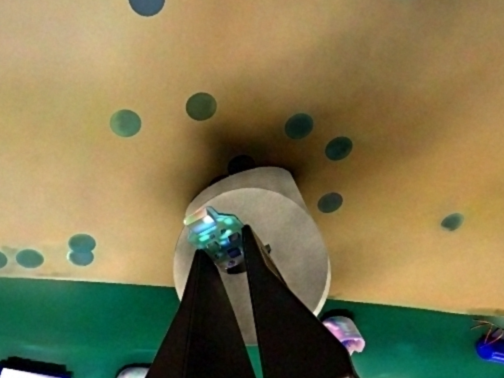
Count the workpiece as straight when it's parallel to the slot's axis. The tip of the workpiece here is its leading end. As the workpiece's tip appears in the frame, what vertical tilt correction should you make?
Tip tilted up
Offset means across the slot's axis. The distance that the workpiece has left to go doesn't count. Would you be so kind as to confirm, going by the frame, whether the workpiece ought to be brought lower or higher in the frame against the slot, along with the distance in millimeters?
Higher, 2 mm
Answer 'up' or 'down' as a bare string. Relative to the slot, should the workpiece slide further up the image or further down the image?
up
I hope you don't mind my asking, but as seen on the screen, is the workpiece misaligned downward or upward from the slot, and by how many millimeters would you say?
Downward, 2 mm
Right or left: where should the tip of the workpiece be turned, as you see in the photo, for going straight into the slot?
left
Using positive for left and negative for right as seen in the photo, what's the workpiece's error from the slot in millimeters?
-3 mm
